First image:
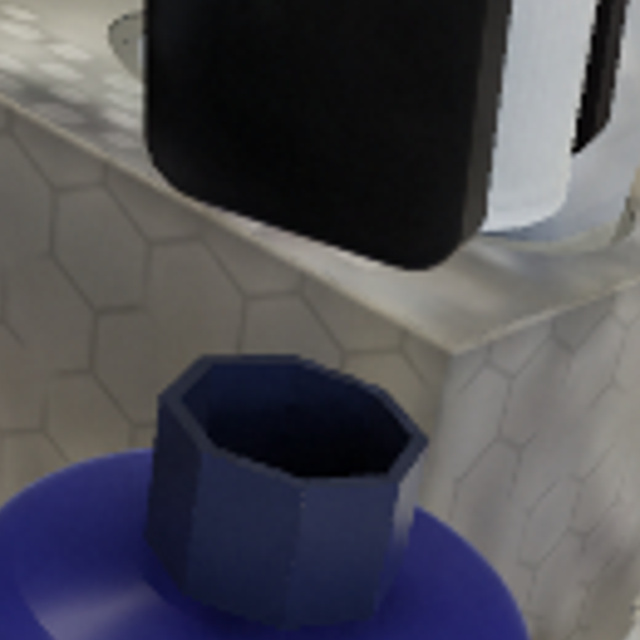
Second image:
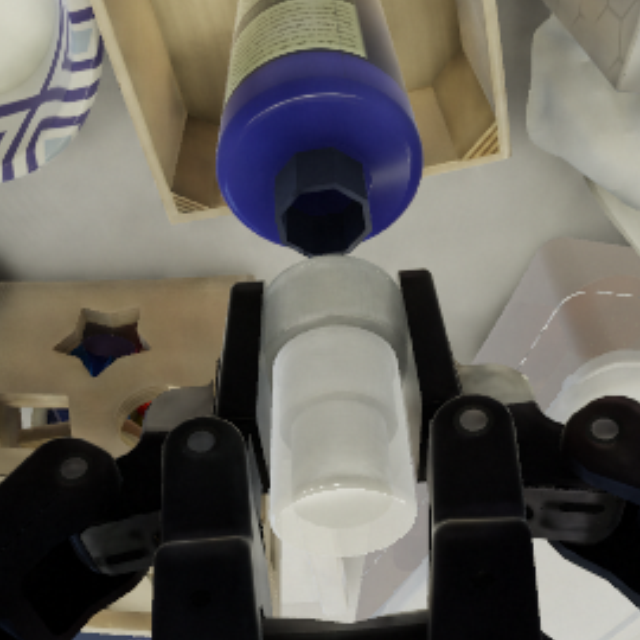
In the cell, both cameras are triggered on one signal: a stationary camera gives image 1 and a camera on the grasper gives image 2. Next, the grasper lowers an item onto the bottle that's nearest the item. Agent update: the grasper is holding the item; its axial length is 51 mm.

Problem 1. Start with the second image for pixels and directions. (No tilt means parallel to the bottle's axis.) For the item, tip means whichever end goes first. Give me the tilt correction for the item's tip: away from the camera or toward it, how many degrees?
Toward the camera, 4°

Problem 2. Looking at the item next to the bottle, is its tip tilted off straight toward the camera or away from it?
Its tip is tilted off away from the camera.

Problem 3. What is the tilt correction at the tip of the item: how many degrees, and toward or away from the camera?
4° toward the camera

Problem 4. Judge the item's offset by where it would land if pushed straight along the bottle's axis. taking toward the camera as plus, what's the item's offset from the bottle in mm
-3.0 mm

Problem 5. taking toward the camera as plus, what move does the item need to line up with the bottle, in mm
+3.0 mm
